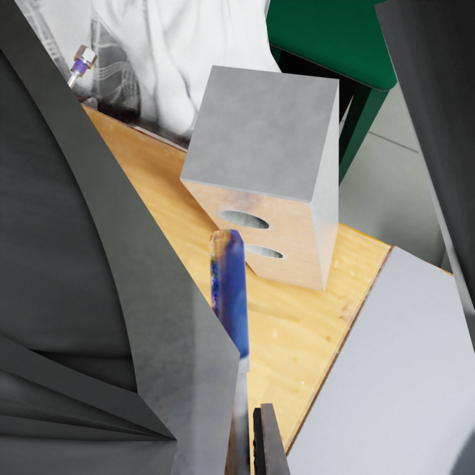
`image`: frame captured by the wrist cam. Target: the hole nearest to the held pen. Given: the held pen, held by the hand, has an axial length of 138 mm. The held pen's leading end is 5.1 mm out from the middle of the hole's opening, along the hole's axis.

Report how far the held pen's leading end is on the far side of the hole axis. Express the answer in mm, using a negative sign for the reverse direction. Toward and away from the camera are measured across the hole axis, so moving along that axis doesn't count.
0.5
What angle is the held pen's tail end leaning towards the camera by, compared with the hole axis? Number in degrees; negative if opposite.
-5
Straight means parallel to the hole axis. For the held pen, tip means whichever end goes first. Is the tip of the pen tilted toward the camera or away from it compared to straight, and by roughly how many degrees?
Toward the camera, 5°
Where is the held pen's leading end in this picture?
[226, 230]
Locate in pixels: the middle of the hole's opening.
[244, 220]
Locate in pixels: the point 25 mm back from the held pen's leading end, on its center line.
[228, 305]
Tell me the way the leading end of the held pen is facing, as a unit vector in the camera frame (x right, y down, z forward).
[-0.04, -0.99, 0.12]
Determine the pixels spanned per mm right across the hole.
2.9
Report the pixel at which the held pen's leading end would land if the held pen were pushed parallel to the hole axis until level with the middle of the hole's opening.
[229, 216]
